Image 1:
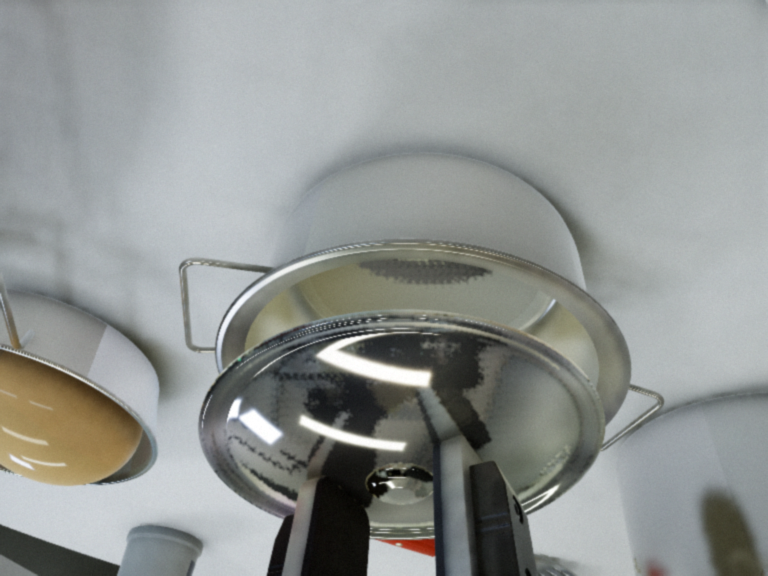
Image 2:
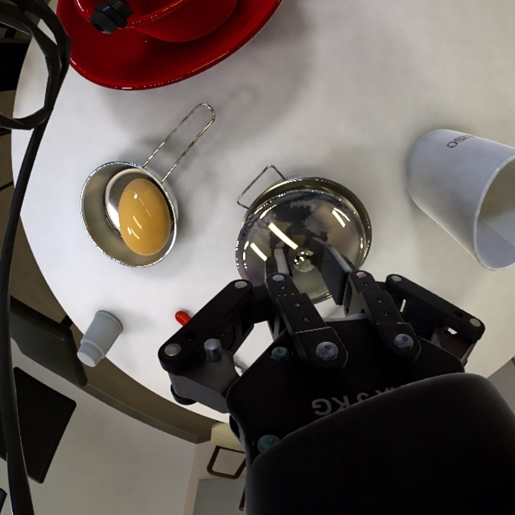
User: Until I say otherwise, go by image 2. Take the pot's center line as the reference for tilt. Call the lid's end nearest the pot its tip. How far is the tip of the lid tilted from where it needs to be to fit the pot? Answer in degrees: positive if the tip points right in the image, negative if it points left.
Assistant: -6.4°

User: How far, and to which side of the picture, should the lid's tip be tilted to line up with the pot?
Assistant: 6.4° to the right

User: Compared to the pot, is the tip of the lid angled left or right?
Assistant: Left.

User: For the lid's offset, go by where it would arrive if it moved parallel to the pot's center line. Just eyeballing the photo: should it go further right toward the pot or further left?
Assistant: It should go further right.

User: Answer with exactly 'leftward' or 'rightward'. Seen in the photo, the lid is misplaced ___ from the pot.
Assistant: leftward

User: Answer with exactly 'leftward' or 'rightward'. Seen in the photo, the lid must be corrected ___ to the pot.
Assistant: rightward
